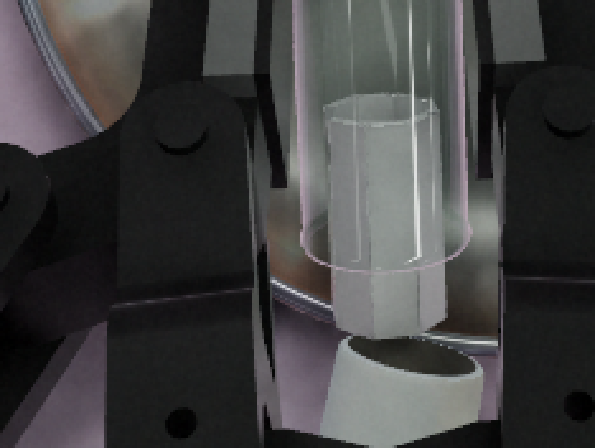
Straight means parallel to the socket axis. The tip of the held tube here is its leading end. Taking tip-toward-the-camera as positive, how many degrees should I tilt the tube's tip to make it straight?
12.2 degrees
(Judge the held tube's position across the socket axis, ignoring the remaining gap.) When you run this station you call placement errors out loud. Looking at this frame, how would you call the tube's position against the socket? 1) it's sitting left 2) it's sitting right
1
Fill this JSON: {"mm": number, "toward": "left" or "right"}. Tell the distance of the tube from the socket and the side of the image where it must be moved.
{"mm": 3.7, "toward": "right"}
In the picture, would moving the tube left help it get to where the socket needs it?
No
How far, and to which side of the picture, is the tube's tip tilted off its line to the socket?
11.9° to the right
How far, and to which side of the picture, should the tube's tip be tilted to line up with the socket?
11.9° to the left
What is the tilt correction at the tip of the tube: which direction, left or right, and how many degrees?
Left, 11.9°
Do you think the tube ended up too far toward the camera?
No
